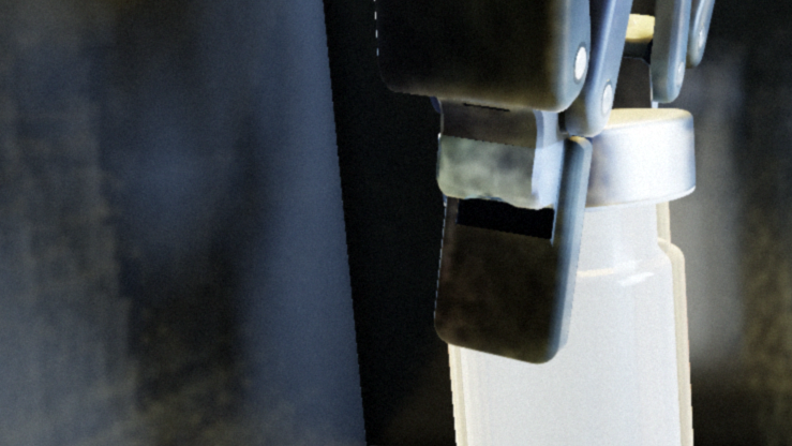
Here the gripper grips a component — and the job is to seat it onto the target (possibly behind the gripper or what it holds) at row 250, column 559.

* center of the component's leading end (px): [566, 195]
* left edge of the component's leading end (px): [443, 203]
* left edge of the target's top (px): [444, 258]
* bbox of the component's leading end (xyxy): [443, 178, 694, 215]
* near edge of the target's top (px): [560, 273]
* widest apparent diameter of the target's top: 233 px
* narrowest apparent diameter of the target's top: 41 px
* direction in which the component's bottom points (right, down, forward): [0.09, 0.98, 0.17]
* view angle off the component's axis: 82 degrees
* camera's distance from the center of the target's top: 21.4 cm
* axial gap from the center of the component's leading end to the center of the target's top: 0.0102 m
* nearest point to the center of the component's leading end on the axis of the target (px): [556, 195]
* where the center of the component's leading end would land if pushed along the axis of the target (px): [570, 251]
